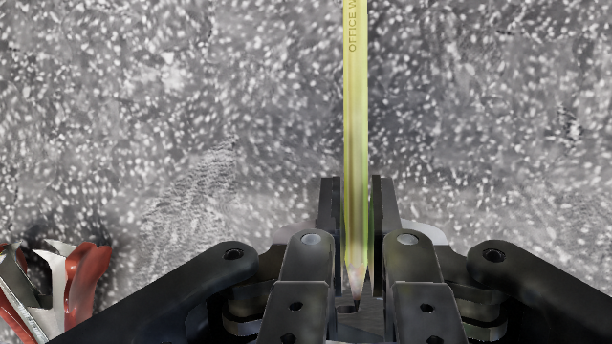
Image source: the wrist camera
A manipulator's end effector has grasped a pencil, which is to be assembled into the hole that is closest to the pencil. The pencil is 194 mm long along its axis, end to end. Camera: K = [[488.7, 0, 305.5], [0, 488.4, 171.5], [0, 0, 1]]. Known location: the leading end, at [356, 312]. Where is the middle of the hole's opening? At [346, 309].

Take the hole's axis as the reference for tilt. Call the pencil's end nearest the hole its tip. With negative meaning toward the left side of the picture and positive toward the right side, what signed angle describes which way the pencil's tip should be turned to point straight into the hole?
+3°
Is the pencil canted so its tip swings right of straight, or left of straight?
Left
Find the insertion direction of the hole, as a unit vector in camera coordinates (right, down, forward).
[0.07, 1.00, 0.06]
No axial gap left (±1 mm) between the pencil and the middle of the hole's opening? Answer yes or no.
yes
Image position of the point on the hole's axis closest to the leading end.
[346, 309]
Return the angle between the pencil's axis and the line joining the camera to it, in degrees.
70°
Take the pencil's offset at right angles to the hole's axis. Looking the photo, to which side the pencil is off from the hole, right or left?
Right
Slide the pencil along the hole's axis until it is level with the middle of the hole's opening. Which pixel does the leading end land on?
[356, 312]
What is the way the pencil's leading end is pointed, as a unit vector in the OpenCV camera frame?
[0.01, 1.00, 0.07]
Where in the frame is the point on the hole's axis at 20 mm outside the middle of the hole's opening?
[342, 251]
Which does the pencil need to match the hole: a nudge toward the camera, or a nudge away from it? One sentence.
It needs a nudge away from the camera.
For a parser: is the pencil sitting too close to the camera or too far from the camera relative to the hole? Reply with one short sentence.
It is too close to the camera.
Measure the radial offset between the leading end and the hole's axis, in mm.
4.9 mm
